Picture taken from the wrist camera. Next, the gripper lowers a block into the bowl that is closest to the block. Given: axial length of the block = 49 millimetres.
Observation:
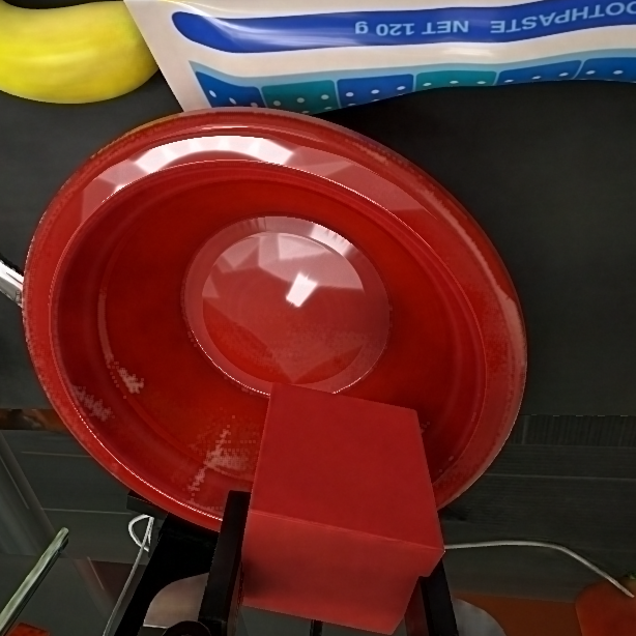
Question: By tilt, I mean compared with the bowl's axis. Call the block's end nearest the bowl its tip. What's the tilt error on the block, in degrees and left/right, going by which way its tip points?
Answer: 6° left

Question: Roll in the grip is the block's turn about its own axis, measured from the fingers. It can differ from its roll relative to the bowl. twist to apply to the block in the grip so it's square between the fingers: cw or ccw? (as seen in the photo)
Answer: ccw

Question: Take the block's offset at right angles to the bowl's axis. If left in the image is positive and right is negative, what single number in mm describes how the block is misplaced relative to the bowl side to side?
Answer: -30.9 mm

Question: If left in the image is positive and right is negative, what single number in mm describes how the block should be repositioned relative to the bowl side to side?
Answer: +30.9 mm

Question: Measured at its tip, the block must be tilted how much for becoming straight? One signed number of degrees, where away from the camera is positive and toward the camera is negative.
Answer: +3°

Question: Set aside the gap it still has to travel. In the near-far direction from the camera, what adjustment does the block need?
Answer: Move it nearer the camera.
